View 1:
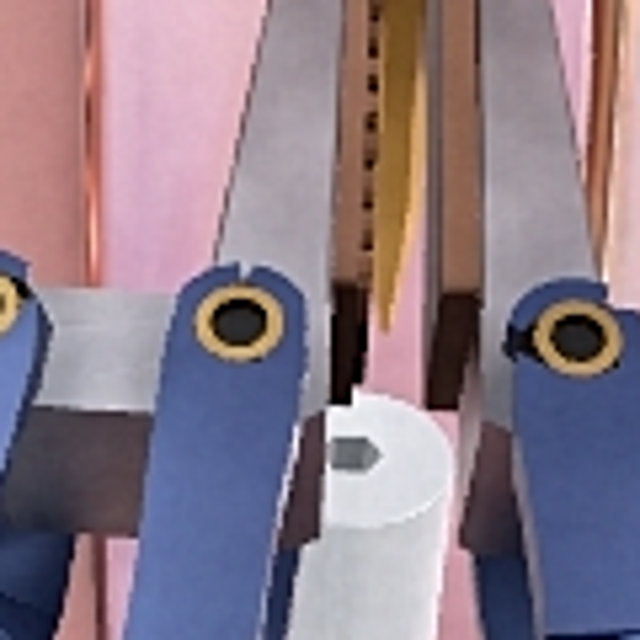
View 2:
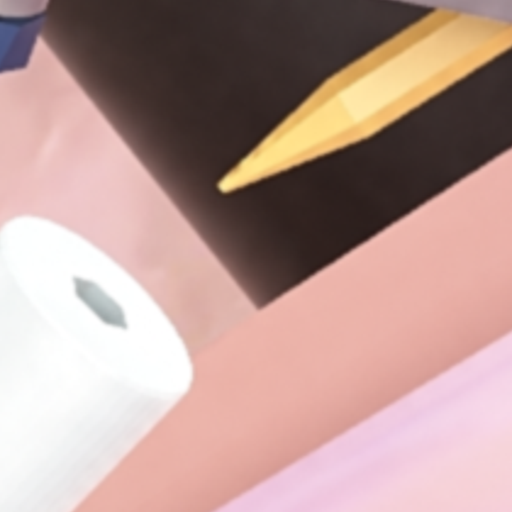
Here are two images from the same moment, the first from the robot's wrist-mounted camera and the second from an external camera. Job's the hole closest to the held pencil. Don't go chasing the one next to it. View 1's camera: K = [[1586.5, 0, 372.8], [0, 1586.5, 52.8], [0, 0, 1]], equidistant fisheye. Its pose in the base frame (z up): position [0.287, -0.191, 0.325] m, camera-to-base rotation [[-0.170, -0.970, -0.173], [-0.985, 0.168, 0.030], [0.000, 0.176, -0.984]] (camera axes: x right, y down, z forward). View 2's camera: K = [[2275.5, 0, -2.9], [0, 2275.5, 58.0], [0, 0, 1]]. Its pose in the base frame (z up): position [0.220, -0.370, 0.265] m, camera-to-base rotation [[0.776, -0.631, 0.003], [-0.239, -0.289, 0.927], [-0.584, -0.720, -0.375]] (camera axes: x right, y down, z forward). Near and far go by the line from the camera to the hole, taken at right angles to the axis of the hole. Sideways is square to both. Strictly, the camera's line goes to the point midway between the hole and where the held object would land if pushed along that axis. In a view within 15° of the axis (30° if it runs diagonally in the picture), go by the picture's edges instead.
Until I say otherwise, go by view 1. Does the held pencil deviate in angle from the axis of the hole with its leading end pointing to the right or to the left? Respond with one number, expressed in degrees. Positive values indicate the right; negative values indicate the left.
+1
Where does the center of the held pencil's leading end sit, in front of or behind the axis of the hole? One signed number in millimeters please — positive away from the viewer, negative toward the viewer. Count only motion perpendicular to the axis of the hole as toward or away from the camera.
-0.1
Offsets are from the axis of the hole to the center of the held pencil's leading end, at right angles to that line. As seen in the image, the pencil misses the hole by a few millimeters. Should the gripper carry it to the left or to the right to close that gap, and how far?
To the left, 2.8 mm
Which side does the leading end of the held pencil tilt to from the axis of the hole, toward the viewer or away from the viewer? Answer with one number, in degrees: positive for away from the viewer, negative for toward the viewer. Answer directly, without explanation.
-16
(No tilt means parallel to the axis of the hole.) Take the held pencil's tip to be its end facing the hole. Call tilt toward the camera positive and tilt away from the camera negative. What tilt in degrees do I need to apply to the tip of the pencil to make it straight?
-16°
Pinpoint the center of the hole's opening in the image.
(350, 453)
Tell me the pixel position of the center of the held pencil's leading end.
(384, 332)
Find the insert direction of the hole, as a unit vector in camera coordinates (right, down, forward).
[-0.06, 0.90, 0.43]
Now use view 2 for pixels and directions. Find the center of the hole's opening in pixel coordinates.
(100, 302)
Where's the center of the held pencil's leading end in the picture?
(220, 188)
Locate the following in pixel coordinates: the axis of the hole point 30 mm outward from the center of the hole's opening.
(307, 78)
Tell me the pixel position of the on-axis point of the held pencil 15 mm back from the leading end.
(358, 101)
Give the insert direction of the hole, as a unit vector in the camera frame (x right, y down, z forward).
[-0.63, 0.72, 0.30]
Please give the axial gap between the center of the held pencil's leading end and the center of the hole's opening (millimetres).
17.3 mm
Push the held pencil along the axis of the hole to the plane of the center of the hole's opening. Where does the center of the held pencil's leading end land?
(101, 316)
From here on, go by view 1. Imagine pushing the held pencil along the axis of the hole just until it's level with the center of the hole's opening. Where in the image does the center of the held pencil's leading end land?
(375, 455)
